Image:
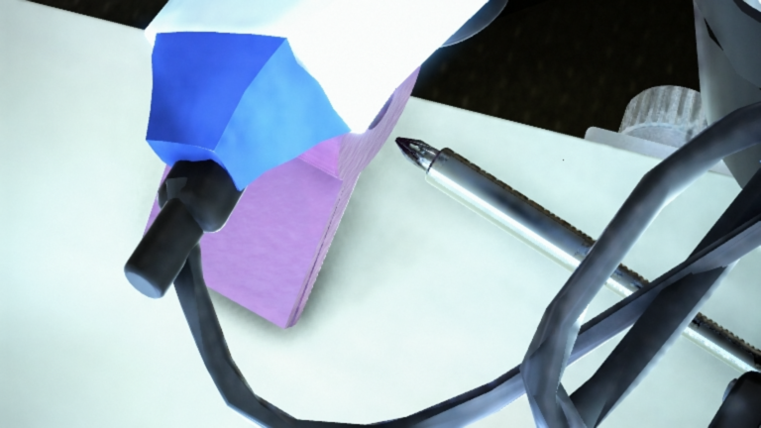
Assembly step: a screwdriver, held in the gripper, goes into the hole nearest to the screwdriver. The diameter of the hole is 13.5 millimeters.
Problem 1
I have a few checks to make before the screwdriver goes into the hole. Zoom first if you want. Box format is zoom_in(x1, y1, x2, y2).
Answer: zoom_in(320, 20, 510, 210)
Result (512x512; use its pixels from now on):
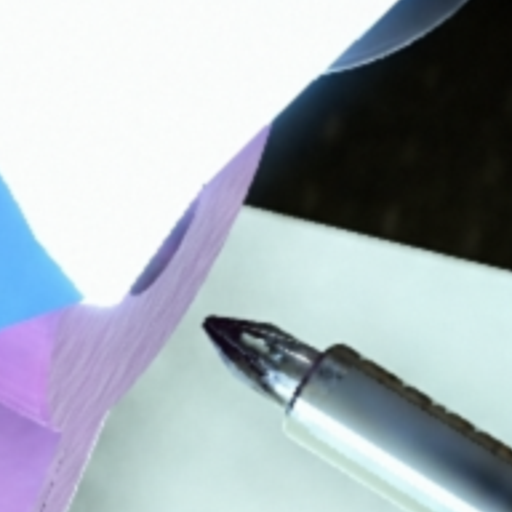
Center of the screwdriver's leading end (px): (205, 320)
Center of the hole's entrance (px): (167, 225)
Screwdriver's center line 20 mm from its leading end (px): (396, 440)
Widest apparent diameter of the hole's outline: 155 px
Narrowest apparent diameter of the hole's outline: 41 px
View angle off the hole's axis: 74.5°
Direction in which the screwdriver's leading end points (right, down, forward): [-0.82, -0.53, 0.22]
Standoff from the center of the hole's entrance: 6.0 mm
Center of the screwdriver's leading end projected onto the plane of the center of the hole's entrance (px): (146, 289)
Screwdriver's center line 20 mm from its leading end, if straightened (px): (404, 423)

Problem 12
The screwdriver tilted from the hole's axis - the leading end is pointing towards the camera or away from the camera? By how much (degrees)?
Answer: 1.2° towards

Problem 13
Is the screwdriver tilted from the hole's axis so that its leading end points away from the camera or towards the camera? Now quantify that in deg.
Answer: 1.2° towards

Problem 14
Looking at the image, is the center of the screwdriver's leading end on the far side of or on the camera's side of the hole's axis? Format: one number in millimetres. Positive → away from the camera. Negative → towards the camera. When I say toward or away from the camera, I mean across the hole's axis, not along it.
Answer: 3.5

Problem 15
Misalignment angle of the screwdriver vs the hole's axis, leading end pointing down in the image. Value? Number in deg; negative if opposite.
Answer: -4.7

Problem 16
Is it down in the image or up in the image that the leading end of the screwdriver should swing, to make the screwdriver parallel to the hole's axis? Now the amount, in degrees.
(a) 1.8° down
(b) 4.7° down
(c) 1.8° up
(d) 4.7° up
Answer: b
